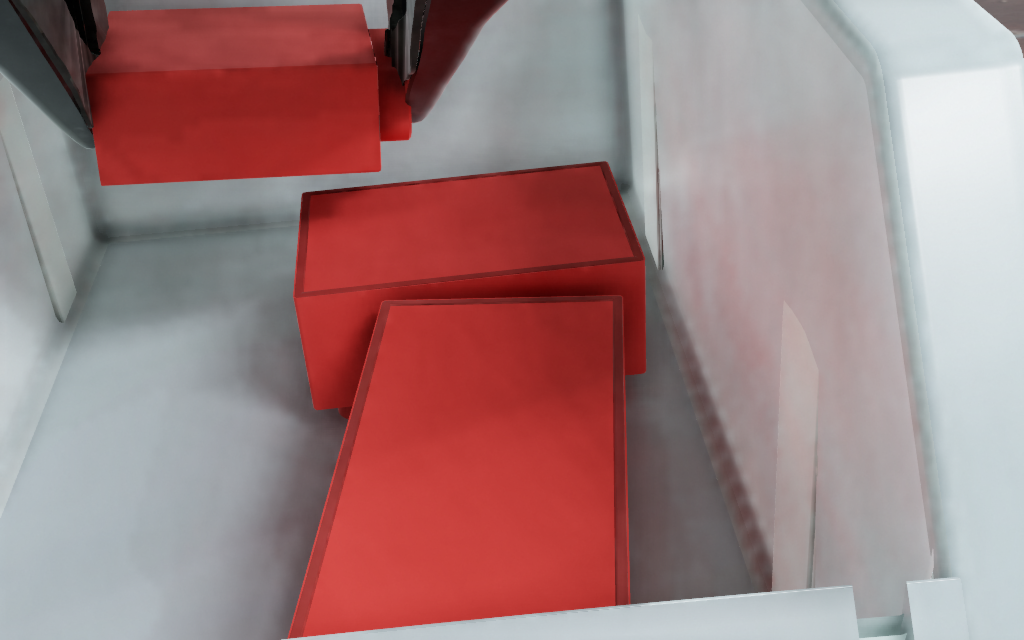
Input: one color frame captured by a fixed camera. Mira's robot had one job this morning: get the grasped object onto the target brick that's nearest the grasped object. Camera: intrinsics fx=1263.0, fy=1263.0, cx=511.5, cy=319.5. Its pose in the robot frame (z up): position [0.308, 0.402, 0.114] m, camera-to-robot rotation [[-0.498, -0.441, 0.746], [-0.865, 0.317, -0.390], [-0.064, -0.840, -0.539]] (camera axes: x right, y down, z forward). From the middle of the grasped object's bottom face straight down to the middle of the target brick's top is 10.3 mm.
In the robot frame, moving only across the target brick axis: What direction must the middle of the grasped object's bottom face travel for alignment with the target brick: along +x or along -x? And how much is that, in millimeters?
26 mm -x

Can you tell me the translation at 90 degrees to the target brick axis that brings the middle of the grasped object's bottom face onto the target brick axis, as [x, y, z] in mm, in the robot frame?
[-25.7, -22.2, 0.0]

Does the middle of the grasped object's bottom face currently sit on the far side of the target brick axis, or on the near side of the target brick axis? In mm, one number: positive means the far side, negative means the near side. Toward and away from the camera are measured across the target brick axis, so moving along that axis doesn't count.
16

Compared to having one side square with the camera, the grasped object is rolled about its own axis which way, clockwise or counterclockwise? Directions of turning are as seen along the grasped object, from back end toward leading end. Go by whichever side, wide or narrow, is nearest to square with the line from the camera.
Clockwise

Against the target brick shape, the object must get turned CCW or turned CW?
CW

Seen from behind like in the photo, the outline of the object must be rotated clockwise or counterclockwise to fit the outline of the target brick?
clockwise

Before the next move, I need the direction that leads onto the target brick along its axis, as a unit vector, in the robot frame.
[0.00, 0.00, -1.00]

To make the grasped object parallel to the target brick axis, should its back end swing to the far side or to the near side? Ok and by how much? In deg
3° to the near side

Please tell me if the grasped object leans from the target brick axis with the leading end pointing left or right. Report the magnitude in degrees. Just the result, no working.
5° left

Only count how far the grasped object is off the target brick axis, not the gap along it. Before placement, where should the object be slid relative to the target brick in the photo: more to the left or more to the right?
It should be slid more to the right.

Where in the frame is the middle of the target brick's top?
(462, 223)

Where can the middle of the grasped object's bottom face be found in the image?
(245, 139)

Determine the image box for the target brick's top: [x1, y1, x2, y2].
[291, 159, 648, 299]

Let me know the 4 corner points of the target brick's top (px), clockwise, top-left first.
(300, 191), (608, 159), (648, 260), (291, 299)

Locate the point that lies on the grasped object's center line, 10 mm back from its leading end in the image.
(239, 74)

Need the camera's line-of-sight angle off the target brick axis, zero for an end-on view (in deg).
62

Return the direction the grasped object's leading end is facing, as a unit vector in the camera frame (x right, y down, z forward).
[-0.01, 0.88, 0.48]

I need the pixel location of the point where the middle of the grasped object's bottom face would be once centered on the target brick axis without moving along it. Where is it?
(456, 159)

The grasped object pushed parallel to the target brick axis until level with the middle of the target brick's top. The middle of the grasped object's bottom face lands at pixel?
(257, 200)

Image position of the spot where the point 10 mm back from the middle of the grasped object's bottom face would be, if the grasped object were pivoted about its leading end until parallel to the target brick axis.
(233, 76)
